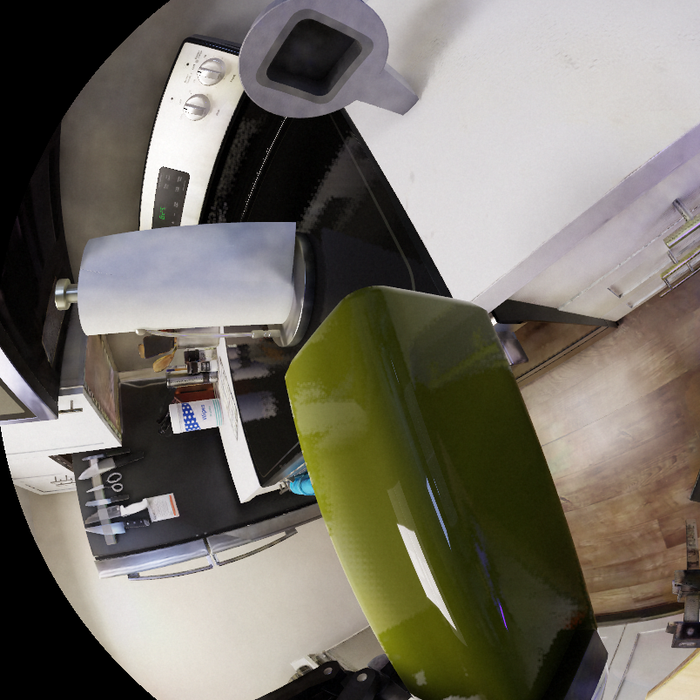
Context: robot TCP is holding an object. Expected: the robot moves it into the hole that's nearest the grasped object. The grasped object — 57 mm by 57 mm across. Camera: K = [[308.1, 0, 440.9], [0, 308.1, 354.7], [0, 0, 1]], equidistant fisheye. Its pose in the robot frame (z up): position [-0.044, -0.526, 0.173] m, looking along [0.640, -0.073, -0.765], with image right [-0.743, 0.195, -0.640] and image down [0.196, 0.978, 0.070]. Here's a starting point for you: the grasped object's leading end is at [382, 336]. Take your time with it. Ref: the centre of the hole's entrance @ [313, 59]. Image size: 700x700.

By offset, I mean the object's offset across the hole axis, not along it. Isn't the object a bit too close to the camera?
No
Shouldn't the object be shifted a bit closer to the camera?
Yes
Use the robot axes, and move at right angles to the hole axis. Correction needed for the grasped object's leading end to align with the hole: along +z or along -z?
+z
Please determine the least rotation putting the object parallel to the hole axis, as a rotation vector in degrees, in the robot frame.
[-3, -1, -3]
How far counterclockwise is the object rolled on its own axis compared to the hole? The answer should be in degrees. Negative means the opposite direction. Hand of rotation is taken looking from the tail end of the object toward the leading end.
-1
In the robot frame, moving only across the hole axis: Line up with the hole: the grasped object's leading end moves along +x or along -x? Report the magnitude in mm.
2.5 mm -x
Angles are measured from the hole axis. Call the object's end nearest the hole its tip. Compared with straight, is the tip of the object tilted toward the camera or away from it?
The tip is tilted 4° away from the camera.
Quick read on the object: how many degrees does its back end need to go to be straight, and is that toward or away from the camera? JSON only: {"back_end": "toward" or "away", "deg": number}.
{"back_end": "away", "deg": 4}
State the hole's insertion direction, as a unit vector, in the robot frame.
[0.19, -0.98, 0.00]
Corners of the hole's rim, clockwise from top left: [302, 15], [367, 45], [324, 98], [262, 77]
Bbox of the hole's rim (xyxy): [262, 15, 367, 98]
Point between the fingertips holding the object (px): [518, 631]
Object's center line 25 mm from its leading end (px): [404, 407]
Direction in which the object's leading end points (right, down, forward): [-0.33, -0.91, 0.26]
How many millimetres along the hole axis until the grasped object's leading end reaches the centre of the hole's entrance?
Can't tell exactly from this far: probably 217 to 246 mm. A closer look would help.
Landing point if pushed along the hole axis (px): [314, 62]
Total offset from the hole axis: 3.5 mm
